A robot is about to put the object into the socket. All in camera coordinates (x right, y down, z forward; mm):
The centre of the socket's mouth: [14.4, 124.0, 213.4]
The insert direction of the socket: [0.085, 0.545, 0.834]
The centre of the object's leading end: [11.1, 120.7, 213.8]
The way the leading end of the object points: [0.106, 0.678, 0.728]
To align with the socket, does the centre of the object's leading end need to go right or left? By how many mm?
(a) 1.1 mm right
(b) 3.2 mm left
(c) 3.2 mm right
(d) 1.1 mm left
c

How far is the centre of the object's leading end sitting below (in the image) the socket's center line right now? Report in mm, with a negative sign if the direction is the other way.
-3.0

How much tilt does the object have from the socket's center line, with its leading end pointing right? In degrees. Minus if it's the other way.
+1

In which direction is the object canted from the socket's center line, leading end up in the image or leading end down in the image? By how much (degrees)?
down, 10 degrees
